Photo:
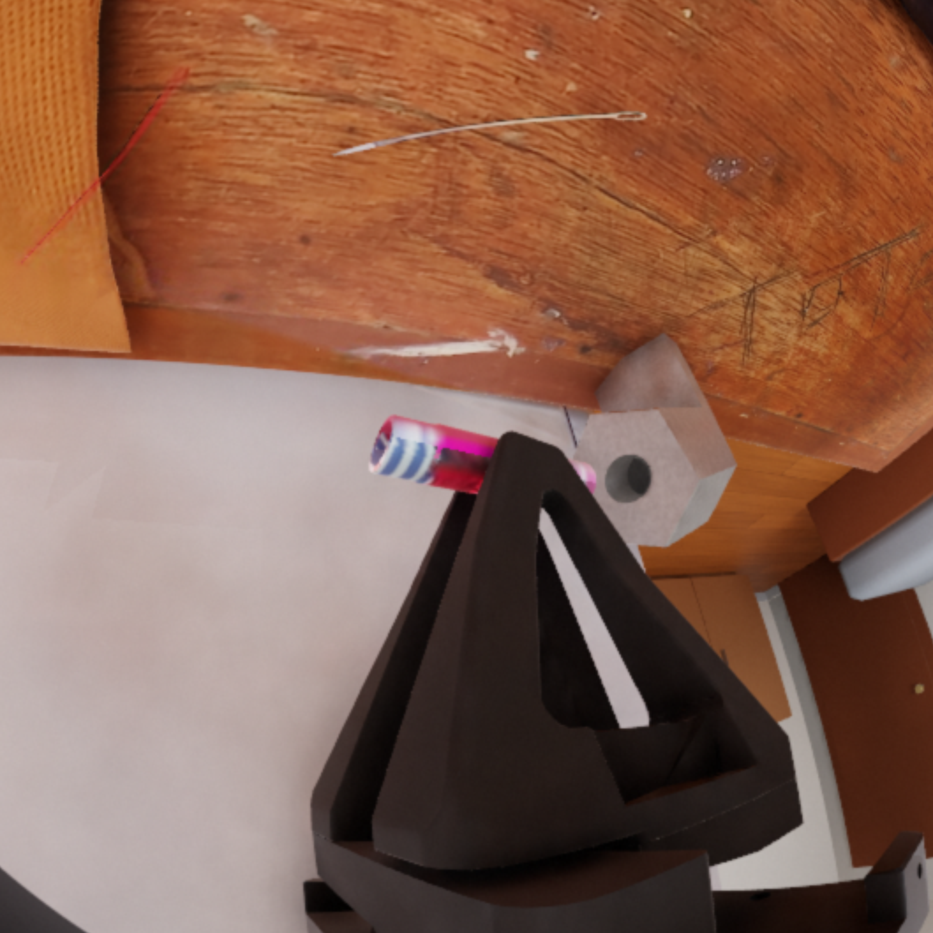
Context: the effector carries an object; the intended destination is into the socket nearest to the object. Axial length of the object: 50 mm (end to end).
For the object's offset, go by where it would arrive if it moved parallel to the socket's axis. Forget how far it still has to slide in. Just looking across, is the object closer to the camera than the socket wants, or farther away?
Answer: closer
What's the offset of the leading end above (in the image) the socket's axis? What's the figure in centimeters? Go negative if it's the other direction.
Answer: 0.14
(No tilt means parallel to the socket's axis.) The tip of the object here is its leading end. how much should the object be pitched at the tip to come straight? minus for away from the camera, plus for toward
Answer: -11°
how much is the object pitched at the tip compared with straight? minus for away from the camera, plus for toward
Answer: +11°
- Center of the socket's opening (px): (627, 478)
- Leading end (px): (579, 486)
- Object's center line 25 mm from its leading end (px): (491, 467)
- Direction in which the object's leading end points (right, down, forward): [0.82, 0.16, 0.55]
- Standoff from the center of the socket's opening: 2.98 cm
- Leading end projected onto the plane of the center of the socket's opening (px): (635, 471)
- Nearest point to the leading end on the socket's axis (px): (570, 495)
